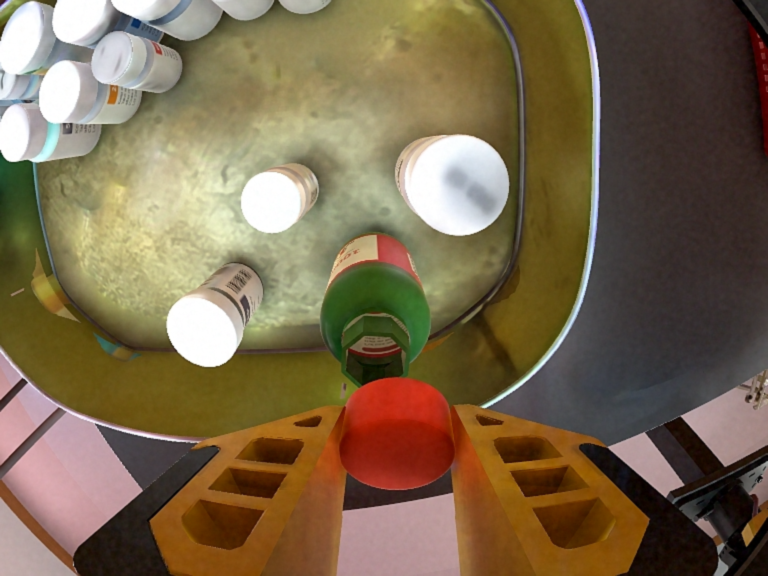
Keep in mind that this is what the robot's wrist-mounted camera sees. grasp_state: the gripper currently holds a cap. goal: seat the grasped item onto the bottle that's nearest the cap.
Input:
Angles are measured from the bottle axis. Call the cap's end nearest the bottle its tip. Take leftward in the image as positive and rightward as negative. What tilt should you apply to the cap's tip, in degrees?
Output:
4°

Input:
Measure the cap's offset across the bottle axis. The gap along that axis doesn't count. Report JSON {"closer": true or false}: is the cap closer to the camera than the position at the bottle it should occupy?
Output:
{"closer": false}

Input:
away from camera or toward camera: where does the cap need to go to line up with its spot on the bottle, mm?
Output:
toward camera, 3 mm

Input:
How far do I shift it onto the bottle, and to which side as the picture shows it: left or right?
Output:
5 mm to the left

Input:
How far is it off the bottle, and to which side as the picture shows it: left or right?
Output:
5 mm to the right

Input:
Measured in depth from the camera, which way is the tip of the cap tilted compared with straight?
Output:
Toward the camera
